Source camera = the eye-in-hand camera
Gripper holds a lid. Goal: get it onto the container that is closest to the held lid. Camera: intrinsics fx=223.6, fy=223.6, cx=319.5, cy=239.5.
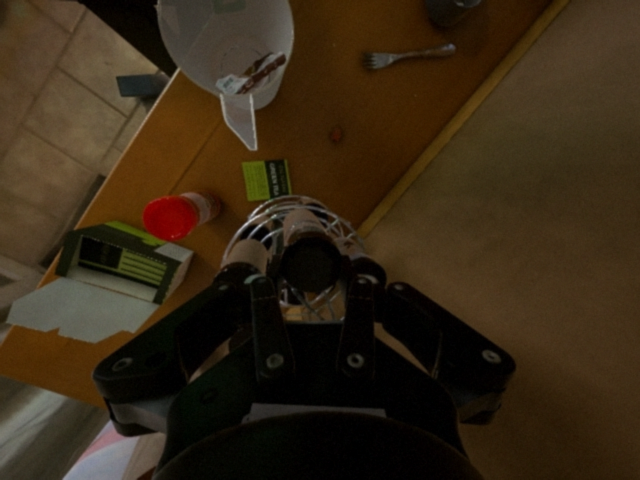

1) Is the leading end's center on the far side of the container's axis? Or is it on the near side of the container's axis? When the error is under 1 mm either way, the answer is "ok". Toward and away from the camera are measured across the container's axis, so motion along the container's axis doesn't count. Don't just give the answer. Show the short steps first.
Leading end at (311,258), container at (307,242)
Gap along the axis ≈ 45.7 mm
Pushed straight on, it lands at (305,240)
Its miss has a component of 2.4 px to the near side
Scale that way ≈ 1.0 px/mm
Offset = 2.4 / 1.0 = 2.4 mm
=> Near side

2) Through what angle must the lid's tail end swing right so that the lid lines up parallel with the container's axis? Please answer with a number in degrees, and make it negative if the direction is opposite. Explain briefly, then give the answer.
Leading end at (311,258)
10 mm back along its center line: (311,265)
If it were straight, that would be at (313,264)
The difference has a component of 2.0 px left
At about 1.41 px/mm, that's 2.0 / 1.41 = 1.4 mm
Its tail end leans asin(1.4 / 10) = 8° that way, so its leading end points right
=> 8
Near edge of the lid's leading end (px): (302,232)
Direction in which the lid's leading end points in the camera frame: [-0.04, -0.38, 0.92]
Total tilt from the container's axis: 9°
